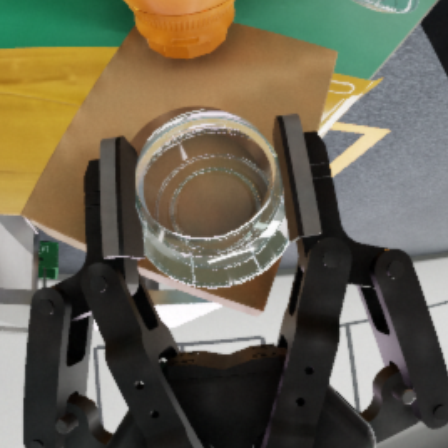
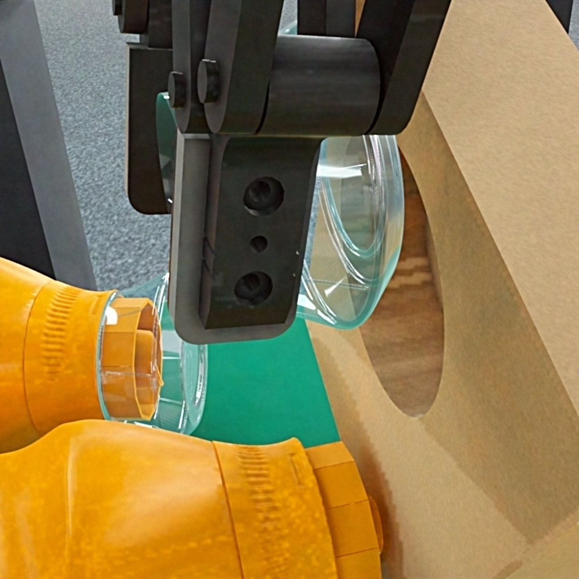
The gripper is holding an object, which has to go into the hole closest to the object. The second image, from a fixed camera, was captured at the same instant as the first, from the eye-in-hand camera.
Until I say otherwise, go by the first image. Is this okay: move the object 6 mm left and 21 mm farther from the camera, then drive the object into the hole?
No. Tilt the object's tail end 4° right, pivoting on its leading end. Then make that move, and push it straight in.
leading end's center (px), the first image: (215, 209)
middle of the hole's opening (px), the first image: (194, 168)
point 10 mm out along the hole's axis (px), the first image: (192, 157)
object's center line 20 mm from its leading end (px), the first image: (210, 190)
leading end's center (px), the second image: (356, 173)
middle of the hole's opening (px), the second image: (383, 271)
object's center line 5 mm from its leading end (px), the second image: (333, 176)
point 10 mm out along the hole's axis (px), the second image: (340, 278)
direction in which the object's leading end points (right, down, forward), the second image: [0.95, -0.19, 0.24]
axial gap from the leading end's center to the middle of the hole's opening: 4 mm
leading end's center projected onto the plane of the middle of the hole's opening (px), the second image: (374, 170)
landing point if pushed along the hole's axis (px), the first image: (215, 212)
